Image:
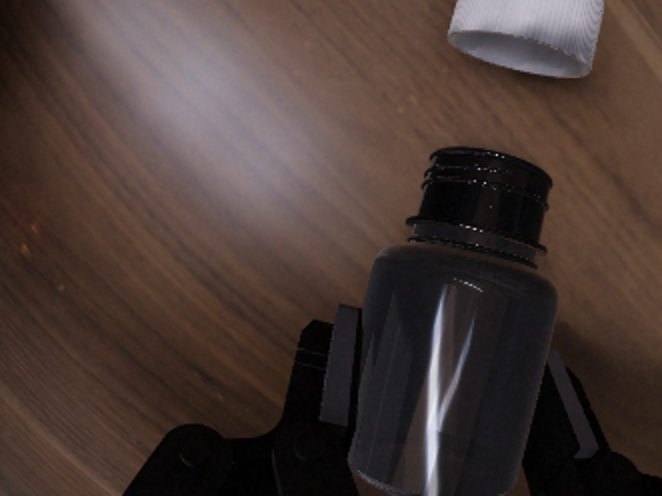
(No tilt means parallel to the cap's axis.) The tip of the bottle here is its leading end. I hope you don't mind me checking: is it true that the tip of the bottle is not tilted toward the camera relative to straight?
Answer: Yes
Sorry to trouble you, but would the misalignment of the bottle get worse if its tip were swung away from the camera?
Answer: Yes
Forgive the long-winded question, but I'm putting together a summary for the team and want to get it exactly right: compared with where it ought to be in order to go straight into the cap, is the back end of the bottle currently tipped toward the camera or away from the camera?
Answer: Toward
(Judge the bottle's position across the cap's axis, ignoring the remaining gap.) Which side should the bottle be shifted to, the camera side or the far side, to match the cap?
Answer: The camera side, 4.5 mm.
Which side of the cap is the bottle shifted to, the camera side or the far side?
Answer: The far side, 4.5 mm.
